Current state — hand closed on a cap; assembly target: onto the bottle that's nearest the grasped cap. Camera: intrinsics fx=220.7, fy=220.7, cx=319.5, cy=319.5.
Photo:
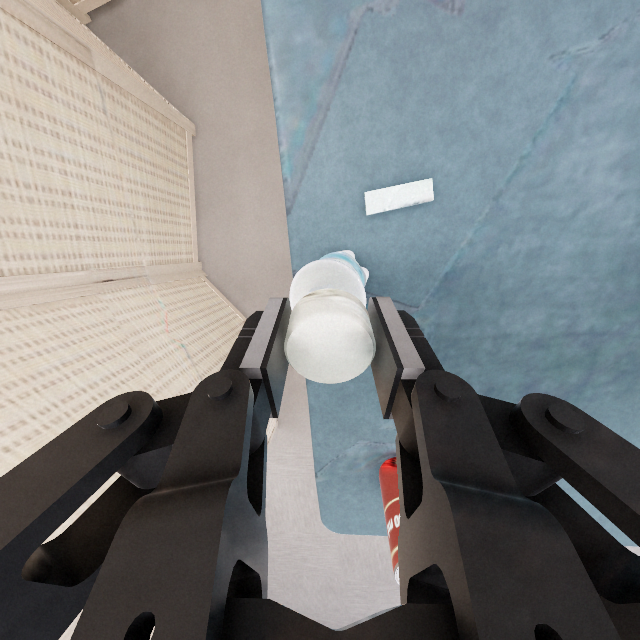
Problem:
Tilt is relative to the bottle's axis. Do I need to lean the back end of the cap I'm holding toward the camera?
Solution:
Yes.
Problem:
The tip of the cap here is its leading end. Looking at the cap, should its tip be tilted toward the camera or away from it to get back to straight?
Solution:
away
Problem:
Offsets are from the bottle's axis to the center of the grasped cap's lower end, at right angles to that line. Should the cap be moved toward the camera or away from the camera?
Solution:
away from the camera
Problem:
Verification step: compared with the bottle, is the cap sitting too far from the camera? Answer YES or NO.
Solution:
NO
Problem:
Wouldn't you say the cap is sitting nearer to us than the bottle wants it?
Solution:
Yes
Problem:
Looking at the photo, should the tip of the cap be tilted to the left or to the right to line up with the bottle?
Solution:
To the right.
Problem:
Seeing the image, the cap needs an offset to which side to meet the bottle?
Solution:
The left
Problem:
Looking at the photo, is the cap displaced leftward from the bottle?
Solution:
No
